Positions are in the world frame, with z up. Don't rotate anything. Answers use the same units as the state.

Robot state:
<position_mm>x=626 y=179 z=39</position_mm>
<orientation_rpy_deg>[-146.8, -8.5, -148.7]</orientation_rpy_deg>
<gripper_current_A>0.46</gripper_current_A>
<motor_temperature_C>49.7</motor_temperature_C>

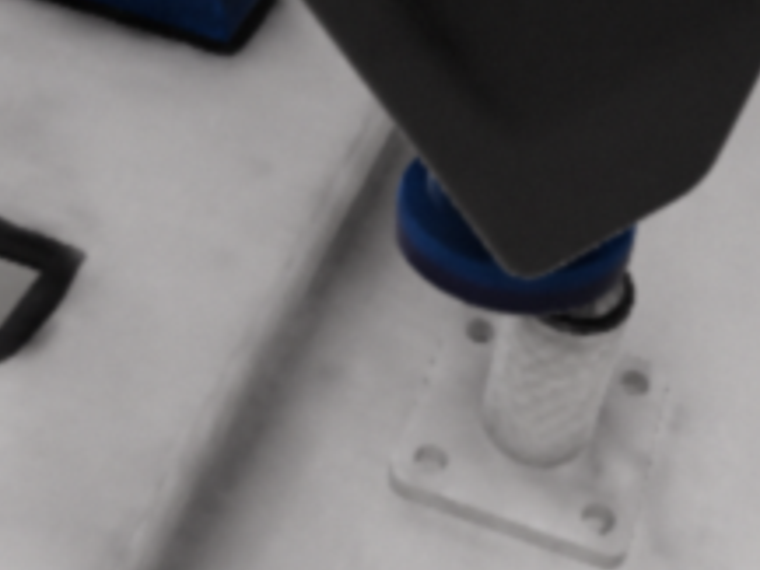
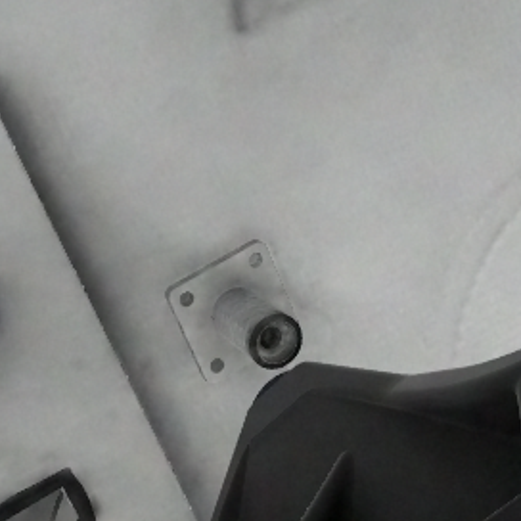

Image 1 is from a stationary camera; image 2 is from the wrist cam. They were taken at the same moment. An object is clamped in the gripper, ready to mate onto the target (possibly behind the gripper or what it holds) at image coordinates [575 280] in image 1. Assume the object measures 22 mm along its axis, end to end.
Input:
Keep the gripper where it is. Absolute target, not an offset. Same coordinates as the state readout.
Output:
x=626 y=179 z=39
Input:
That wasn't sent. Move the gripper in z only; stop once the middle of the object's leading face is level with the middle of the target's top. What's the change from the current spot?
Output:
x=0 y=0 z=-9
